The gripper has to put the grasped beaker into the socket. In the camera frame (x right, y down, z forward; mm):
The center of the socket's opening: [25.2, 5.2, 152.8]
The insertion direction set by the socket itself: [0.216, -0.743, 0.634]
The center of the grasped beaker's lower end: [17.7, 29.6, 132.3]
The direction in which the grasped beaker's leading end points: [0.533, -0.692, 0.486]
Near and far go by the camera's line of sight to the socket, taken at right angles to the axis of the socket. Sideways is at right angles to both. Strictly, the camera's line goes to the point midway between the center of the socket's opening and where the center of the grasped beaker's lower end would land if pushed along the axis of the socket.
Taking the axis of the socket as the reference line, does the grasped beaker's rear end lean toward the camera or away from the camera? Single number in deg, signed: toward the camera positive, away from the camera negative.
-4

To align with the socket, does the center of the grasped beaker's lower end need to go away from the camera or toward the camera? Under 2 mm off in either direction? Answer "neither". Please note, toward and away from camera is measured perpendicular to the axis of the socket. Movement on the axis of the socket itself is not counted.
neither

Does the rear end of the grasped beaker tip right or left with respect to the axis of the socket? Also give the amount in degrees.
left, 20 deg

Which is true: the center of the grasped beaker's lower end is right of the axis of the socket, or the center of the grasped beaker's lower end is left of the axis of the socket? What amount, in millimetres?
left, 0.5 mm
